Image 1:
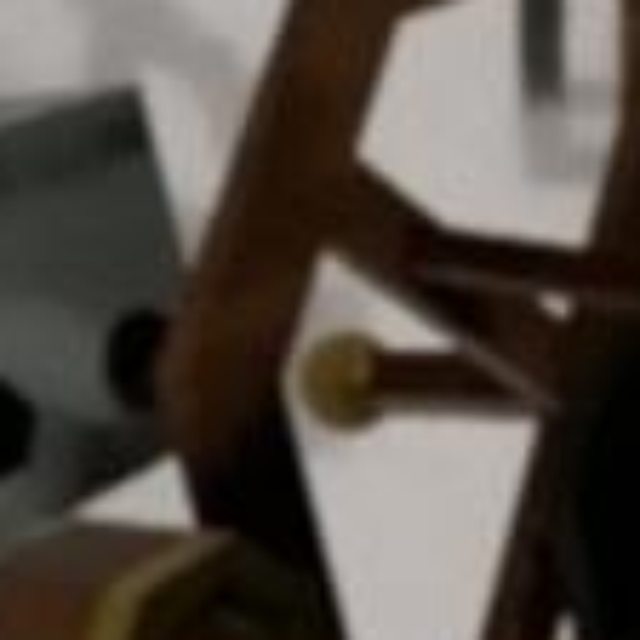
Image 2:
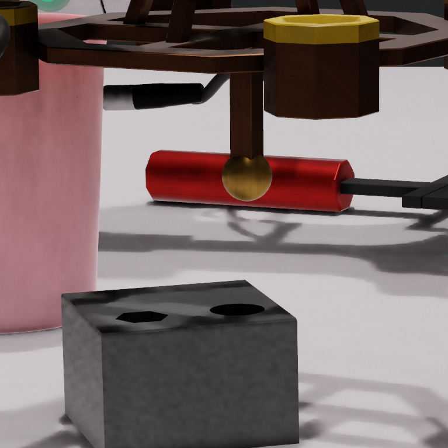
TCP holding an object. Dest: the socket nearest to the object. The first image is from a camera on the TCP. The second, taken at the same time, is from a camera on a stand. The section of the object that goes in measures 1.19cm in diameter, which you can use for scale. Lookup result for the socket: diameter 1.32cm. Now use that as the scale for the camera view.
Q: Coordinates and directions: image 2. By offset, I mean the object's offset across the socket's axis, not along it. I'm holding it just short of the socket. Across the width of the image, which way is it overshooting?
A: To the right.
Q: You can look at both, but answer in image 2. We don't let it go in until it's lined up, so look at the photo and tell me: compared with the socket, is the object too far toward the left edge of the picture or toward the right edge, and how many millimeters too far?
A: Toward the right edge, 2.9 mm
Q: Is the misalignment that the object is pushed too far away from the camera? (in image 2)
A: No
